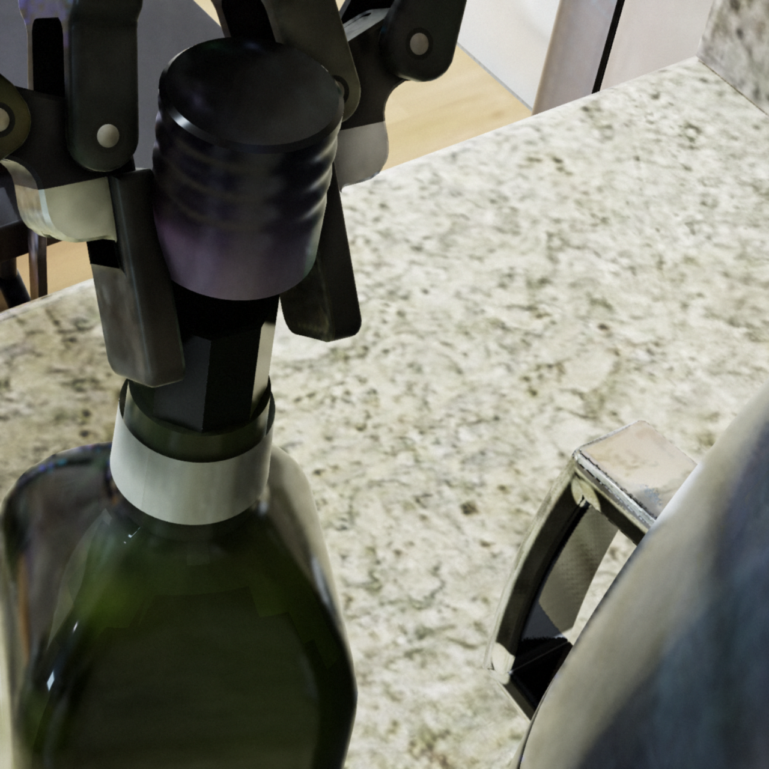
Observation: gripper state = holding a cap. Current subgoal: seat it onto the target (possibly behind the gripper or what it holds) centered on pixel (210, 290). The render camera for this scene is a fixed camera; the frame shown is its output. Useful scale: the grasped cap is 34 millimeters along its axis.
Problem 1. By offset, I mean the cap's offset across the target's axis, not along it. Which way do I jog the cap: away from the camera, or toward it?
away
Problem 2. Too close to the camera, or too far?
Too close.
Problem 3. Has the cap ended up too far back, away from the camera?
No
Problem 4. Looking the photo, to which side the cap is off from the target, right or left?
Right
